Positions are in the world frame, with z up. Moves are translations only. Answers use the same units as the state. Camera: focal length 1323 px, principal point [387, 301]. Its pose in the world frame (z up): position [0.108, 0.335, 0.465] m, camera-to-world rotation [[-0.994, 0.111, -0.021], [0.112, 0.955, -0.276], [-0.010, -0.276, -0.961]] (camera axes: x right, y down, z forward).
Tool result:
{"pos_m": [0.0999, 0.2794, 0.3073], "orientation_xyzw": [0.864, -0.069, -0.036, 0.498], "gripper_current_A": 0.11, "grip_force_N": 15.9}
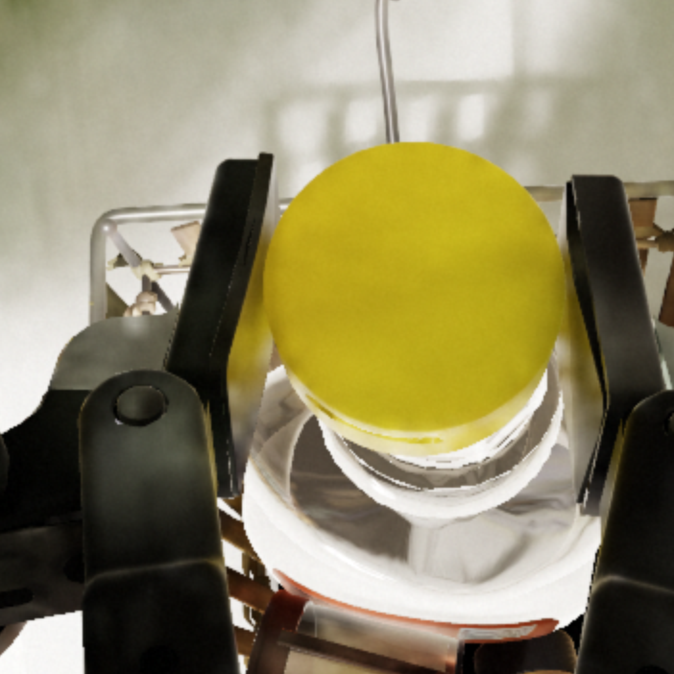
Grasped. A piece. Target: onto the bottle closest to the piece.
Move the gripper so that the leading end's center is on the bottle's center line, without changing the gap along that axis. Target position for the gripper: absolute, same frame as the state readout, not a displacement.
[0.0960, 0.2800, 0.3073]
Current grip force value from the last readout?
15.9 N
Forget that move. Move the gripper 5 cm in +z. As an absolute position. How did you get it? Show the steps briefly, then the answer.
Now at [0.0999, 0.2794, 0.3073]
Move by [0.0000, 0.0000, 0.0500]
x: 0.0999 + 0.0000 = 0.0999
y: 0.2794 + 0.0000 = 0.2794
z: 0.3073 + 0.0500 = 0.3573
Answer: [0.0999, 0.2794, 0.3573]
